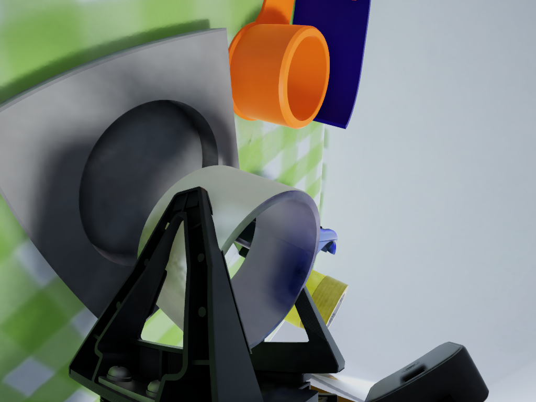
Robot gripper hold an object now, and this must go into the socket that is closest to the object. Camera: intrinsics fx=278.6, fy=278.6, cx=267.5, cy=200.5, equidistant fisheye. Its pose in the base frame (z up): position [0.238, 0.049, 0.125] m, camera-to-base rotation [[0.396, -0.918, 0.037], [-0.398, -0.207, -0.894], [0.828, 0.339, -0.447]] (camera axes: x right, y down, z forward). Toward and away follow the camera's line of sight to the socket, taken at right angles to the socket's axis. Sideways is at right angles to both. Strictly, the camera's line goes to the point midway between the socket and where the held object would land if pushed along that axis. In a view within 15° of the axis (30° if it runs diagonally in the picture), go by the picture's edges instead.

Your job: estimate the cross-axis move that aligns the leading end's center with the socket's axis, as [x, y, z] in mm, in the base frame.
[16.9, 24.7, 0.0]

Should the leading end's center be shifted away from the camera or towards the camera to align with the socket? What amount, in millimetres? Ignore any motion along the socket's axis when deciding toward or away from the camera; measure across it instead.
towards, 27.3 mm

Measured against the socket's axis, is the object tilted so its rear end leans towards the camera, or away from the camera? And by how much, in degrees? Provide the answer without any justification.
towards, 8.0°

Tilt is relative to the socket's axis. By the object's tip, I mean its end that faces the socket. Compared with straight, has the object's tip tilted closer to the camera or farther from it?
Farther from the camera.

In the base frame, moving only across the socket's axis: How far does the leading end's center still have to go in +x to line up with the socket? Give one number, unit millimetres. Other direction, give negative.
16.9

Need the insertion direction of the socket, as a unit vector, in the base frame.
[0.00, 0.00, -1.00]

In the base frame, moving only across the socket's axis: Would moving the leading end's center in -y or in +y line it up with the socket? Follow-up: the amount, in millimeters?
+y, 24.7 mm

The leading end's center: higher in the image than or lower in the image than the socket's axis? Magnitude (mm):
lower, 12.3 mm

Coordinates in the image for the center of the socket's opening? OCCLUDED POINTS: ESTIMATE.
[159, 188]

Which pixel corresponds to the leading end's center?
[208, 243]

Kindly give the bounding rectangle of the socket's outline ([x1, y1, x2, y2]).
[78, 100, 218, 266]

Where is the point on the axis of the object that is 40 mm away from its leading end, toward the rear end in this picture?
[265, 278]

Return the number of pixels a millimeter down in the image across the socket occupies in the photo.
2.0

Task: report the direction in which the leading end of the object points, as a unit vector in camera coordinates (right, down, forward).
[-0.77, -0.30, 0.57]

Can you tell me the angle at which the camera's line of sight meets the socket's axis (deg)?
42.1°

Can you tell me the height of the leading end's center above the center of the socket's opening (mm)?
24.0 mm

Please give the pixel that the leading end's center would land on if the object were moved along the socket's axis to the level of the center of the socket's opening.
[178, 225]

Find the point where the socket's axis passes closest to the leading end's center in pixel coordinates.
[190, 205]
